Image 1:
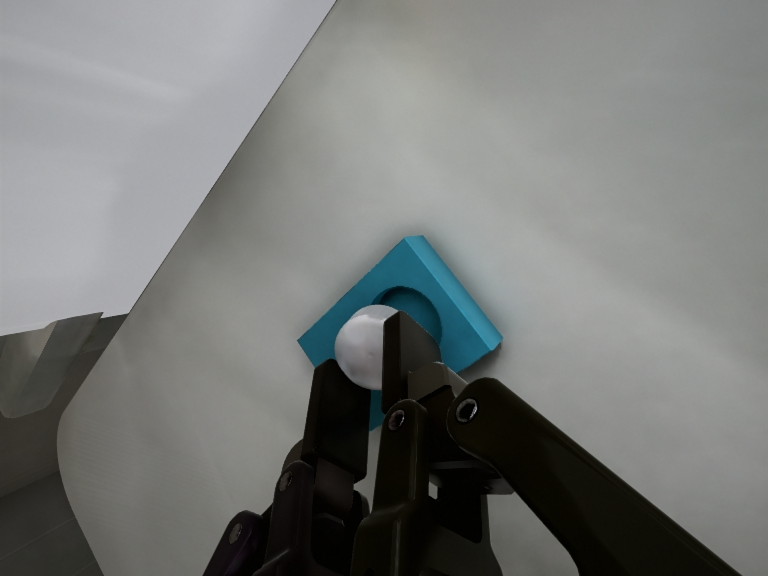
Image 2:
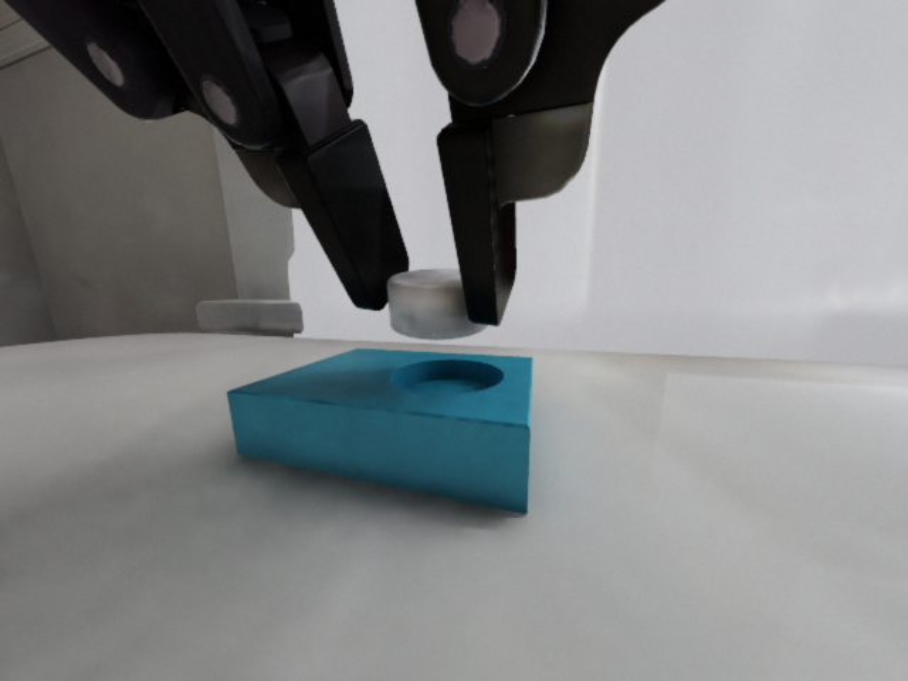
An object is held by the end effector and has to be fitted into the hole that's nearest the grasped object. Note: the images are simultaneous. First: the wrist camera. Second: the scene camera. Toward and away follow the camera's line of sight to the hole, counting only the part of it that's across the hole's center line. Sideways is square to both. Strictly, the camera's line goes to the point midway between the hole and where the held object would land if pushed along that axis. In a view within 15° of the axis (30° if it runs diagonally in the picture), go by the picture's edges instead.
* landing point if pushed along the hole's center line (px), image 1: (400, 330)
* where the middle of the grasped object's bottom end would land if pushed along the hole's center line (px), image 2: (441, 373)
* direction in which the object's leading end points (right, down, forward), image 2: [0.01, 0.91, 0.41]
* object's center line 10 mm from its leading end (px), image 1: (372, 352)
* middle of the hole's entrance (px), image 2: (447, 373)
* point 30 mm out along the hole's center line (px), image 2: (445, 269)
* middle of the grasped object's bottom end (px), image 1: (381, 340)
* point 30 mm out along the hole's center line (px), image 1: (363, 348)
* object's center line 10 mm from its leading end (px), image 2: (439, 285)
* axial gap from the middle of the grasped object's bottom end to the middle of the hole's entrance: 15.9 mm
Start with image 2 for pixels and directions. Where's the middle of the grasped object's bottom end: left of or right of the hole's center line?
left
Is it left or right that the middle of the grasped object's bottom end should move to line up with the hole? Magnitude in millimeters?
1.8 mm right
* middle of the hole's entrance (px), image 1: (402, 327)
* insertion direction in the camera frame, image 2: [0.01, 0.98, 0.18]
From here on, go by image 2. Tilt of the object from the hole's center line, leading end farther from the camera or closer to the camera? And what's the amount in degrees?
14° farther
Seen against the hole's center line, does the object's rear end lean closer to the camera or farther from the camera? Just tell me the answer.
closer
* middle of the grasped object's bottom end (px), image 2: (440, 320)
